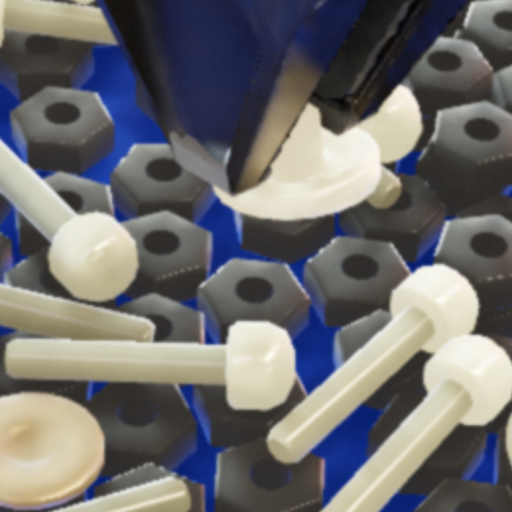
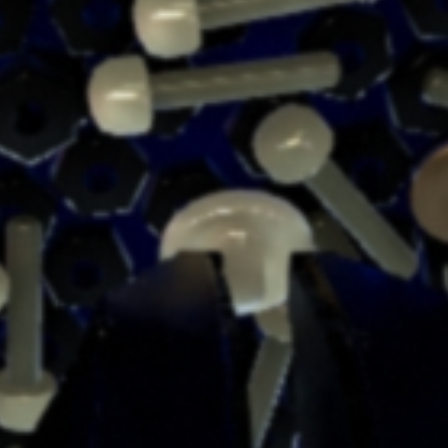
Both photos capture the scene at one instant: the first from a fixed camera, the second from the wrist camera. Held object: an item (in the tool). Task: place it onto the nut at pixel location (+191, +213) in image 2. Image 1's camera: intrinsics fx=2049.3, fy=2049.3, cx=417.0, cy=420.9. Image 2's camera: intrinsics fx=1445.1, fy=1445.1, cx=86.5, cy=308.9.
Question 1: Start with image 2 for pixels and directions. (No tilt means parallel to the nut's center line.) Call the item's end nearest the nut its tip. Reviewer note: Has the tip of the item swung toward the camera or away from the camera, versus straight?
The tip has swung 13° toward the camera.
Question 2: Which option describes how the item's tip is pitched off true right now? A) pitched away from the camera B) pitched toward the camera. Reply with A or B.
B
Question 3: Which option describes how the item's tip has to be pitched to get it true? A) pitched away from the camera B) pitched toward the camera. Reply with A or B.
A
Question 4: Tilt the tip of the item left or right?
Left
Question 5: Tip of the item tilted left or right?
Right
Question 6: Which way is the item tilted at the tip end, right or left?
Right
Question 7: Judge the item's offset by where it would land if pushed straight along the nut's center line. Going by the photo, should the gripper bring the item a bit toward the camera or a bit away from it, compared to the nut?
A bit away from the camera, 5 mm.
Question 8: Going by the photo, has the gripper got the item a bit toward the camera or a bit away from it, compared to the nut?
A bit toward the camera, 5 mm.
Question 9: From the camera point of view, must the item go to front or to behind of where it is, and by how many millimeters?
To behind, 5 mm
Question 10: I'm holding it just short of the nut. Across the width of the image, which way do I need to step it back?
To the left.
